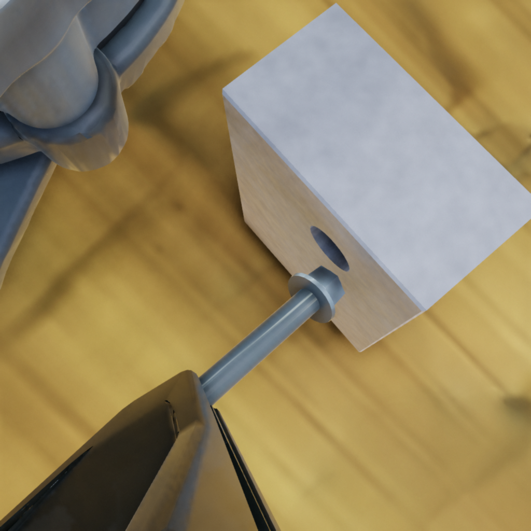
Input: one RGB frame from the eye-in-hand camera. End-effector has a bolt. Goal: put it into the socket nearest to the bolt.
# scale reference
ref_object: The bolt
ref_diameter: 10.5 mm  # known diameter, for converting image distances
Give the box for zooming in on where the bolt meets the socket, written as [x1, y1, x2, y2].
[160, 120, 490, 450]
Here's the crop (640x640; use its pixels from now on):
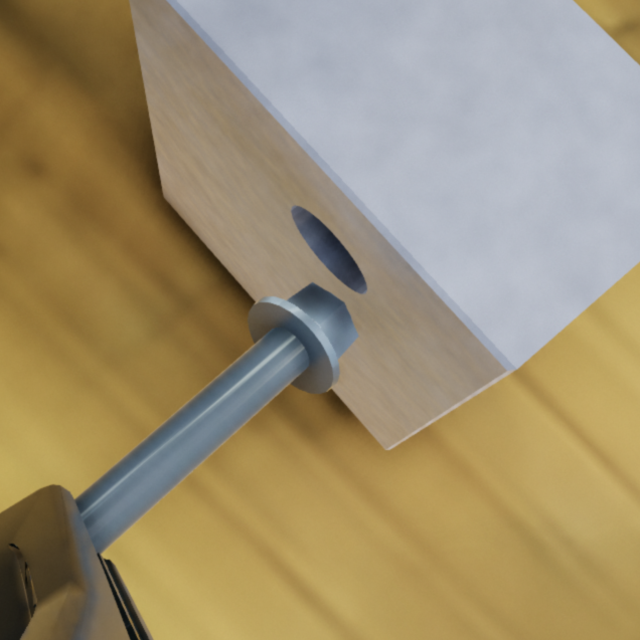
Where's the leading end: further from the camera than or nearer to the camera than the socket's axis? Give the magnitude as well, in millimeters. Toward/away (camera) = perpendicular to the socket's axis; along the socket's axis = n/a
Nearer, 8.8 mm
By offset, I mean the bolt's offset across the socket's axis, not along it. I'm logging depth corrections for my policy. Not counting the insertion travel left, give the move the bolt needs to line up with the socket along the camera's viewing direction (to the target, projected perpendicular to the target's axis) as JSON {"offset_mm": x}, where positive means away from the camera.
{"offset_mm": 8.8}
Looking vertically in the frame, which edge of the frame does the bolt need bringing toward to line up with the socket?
The top edge
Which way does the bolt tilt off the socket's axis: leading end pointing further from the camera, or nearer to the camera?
Further
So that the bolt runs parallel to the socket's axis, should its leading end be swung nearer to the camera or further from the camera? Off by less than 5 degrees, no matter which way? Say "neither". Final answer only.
Nearer
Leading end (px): [331, 311]
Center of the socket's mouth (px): [328, 250]
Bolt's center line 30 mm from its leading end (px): [97, 518]
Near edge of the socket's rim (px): [338, 239]
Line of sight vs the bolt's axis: 58 degrees
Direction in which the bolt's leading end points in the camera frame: [0.69, -0.55, 0.47]
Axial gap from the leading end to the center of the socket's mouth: 5.9 mm
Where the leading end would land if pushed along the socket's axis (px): [377, 272]
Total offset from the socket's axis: 10.1 mm
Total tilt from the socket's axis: 20 degrees
